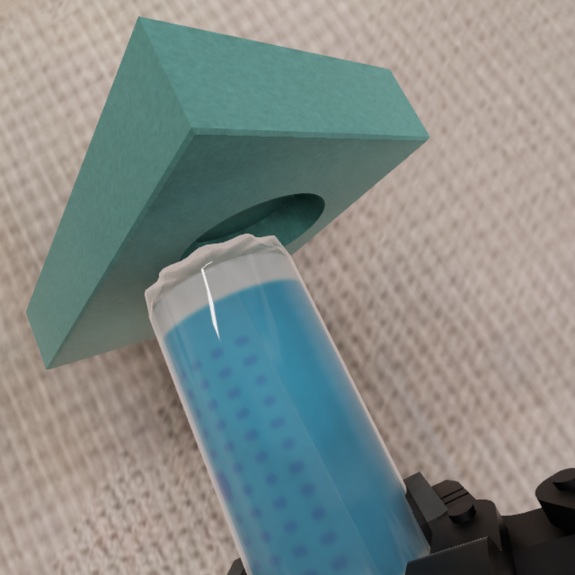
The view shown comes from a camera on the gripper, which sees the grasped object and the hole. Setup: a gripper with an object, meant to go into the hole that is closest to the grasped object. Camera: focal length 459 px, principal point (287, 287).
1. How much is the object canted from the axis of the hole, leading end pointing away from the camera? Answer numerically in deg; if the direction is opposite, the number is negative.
5

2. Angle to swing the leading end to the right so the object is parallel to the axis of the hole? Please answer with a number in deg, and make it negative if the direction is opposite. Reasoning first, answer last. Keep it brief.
Leading end at (214, 271)
50 mm back along its center line: (283, 426)
If it were straight, that would be at (285, 425)
The difference has a component of 1.8 px to the left
At about 3.6 px/mm, that's 1.8 / 3.6 = 0.5 mm
Its tail end leans asin(0.5 / 50) = 1° that way, so its leading end points to the right
=> -1

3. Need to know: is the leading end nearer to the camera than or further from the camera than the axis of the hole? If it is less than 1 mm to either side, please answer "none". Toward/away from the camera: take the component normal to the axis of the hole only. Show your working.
Leading end at (214, 271), hole at (253, 238)
Gap along the axis ≈ 2.6 mm
Pushed straight in, it lands at (211, 263)
Its miss has a component of 5.1 px further from the camera
Scale that way ≈ 1.03 px/mm
Offset = 5.1 / 1.03 = 5.0 mm
=> further

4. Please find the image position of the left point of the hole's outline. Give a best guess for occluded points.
(180, 272)

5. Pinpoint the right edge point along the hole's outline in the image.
(324, 206)

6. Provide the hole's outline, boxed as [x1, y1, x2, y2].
[178, 193, 324, 276]

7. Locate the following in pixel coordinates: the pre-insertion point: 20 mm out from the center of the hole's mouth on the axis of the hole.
(282, 298)

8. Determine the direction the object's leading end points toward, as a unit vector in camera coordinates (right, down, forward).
[-0.42, -0.87, 0.27]

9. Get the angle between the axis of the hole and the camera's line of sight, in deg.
72°

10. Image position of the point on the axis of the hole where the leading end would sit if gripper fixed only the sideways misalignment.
(257, 246)
